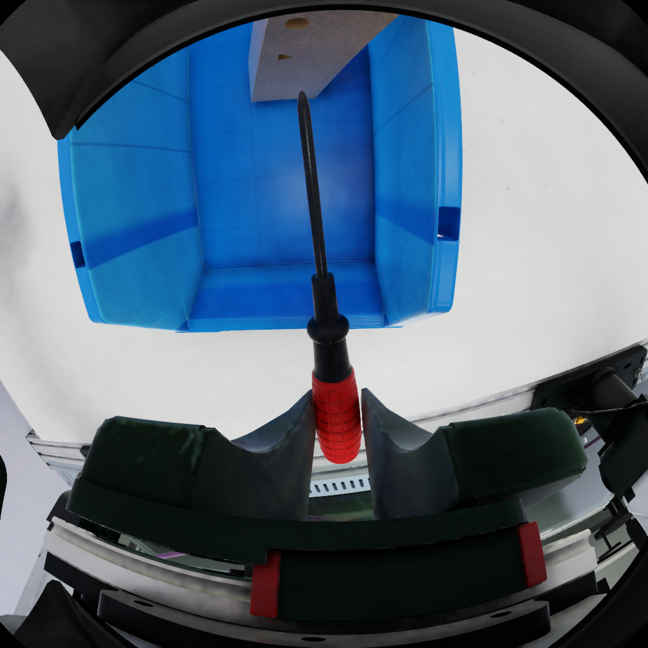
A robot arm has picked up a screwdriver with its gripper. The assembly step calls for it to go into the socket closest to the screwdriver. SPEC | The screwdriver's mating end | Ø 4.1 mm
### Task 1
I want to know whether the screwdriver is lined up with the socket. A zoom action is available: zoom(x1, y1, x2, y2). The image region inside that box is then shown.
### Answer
zoom(210, 0, 430, 220)
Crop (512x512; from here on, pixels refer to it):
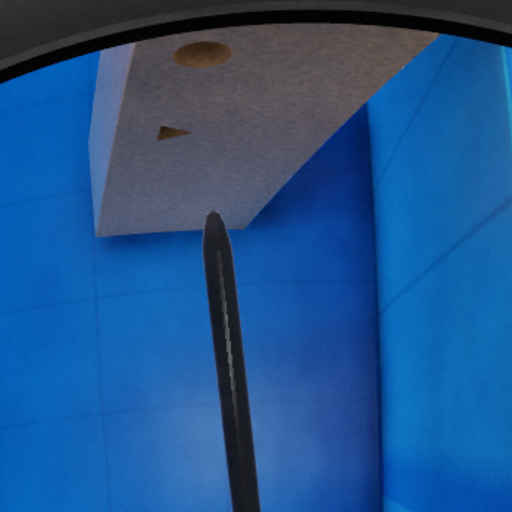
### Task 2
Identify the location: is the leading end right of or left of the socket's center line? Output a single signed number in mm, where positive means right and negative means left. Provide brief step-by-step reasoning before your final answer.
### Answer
Leading end at (212, 211), socket at (202, 55)
Gap along the axis ≈ 27.3 mm
Pushed straight in, it lands at (198, 55)
Its miss has a component of 4.0 px left
Scale that way ≈ 7.14 px/mm
Offset = 4.0 / 7.14 = 0.6 mm
Answer: -0.6
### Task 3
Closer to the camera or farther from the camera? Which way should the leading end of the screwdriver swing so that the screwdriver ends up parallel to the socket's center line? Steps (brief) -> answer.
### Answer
If it were straight, the screwdriver would be seen about 72° from end-on
It's seen about 75° from end-on
Its tail end leans 75 - 72 = 3° farther from the camera, so its leading end points closer to the camera
Answer: farther
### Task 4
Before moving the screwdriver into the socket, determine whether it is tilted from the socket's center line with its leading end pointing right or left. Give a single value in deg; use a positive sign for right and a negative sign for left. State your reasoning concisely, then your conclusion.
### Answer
Leading end at (212, 211)
30 mm back along its center line: (235, 413)
If it were straight, that would be at (231, 414)
The difference has a component of 4.5 px right
At about 7.26 px/mm, that's 4.5 / 7.26 = 0.6 mm
Its tail end leans asin(0.6 / 30) = 1° that way, so its leading end points left
Answer: -1
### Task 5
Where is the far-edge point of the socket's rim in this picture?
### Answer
(203, 67)
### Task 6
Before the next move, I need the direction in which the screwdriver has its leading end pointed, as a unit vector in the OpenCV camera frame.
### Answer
[-0.10, -0.87, -0.48]
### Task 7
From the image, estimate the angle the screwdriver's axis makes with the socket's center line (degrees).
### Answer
3
